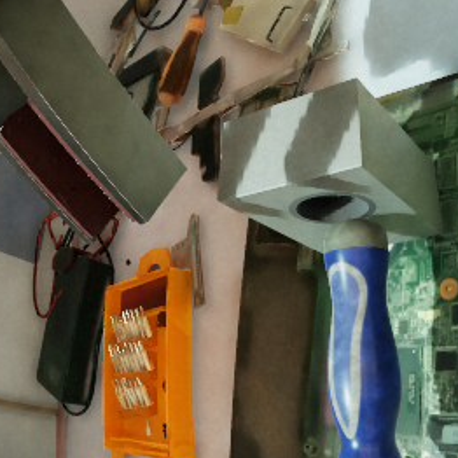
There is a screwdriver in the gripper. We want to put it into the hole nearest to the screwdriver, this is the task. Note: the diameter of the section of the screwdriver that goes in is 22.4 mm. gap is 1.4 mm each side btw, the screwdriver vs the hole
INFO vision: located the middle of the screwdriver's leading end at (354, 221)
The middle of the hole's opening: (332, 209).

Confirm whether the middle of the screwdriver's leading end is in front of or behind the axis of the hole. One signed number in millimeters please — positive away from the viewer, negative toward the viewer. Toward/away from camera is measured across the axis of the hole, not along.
6.0

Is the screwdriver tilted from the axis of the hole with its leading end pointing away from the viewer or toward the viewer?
Toward

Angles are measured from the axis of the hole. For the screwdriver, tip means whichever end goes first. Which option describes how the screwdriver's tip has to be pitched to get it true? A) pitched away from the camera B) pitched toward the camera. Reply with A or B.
A

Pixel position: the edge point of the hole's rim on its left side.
(296, 210)

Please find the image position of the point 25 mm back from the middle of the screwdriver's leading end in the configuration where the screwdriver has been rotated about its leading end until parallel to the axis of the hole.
(358, 289)

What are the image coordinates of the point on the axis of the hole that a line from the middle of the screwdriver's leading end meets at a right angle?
(332, 216)

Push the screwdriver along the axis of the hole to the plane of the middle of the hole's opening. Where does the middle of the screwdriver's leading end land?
(354, 214)
